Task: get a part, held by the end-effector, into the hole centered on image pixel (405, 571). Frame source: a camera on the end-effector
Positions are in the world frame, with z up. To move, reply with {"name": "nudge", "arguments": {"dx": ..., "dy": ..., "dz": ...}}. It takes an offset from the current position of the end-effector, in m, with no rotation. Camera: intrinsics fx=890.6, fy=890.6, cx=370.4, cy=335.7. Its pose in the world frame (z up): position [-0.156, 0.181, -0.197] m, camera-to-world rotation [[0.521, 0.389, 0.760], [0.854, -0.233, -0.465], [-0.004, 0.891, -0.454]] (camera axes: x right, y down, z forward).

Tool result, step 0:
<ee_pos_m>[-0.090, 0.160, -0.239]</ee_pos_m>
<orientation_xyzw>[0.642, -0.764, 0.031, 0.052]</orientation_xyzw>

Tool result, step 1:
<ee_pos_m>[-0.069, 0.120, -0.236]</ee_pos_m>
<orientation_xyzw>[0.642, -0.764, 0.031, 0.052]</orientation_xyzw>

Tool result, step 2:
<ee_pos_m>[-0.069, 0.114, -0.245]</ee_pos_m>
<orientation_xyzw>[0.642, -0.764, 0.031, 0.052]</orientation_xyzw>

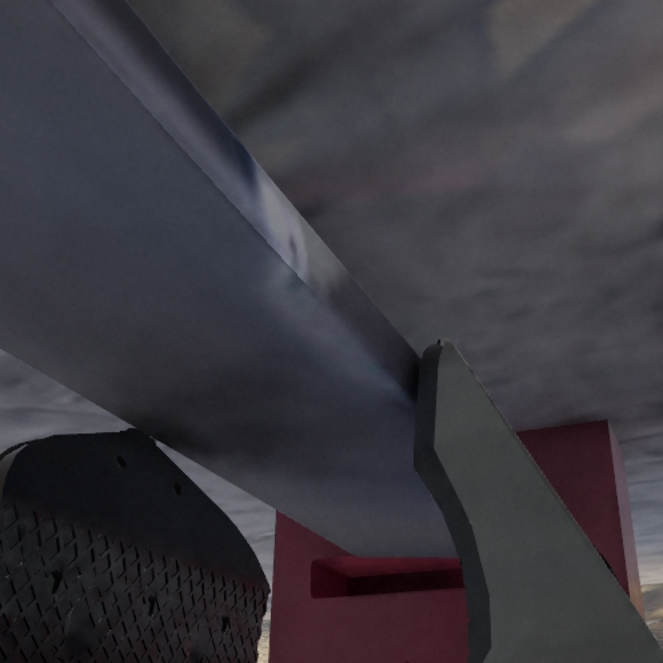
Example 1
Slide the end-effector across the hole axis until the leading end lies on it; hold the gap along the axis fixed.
{"name": "nudge", "arguments": {"dx": -0.002, "dy": -0.011, "dz": 0.004}}
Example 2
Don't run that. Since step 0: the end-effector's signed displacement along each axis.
[0.021, -0.046, -0.006]
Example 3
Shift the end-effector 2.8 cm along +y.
{"name": "nudge", "arguments": {"dx": 0.000, "dy": 0.028, "dz": 0.000}}
